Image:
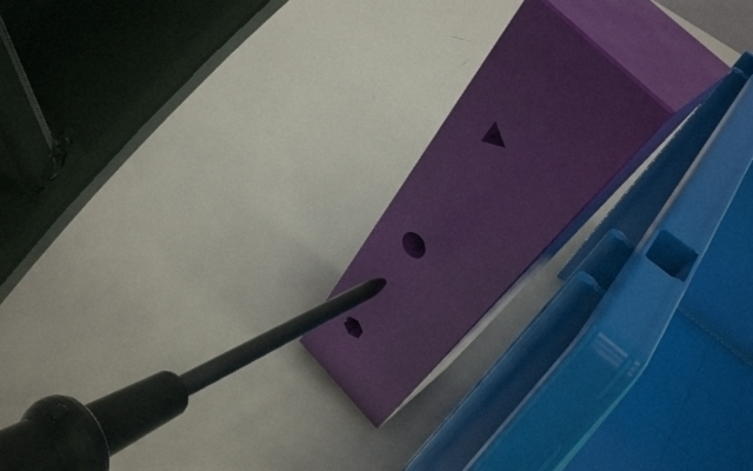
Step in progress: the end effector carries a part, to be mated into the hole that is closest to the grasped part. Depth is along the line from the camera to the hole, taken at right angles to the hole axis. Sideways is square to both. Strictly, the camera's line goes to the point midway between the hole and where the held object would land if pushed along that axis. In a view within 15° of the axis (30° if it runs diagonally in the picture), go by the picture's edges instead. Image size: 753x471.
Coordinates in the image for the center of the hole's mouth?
(413, 245)

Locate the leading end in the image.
(384, 281)

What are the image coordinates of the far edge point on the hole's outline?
(405, 251)

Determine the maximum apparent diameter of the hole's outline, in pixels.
29 px

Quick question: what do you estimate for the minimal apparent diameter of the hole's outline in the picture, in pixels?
21 px

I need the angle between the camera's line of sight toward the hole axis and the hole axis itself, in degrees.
43 deg

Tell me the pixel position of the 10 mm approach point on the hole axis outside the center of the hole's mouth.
(389, 261)

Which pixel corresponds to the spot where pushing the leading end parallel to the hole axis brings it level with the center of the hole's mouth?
(407, 265)

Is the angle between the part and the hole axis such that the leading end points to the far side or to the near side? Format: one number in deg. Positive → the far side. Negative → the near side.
+7

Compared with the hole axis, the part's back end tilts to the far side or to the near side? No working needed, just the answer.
Near side

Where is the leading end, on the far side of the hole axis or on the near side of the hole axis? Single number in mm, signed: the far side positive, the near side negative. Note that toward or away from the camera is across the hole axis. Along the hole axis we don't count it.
+6

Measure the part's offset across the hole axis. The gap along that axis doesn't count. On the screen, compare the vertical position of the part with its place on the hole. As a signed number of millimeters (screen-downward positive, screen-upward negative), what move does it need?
-3 mm

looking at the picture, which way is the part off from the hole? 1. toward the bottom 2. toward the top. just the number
1

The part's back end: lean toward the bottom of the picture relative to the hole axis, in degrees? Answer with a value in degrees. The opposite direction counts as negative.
-4
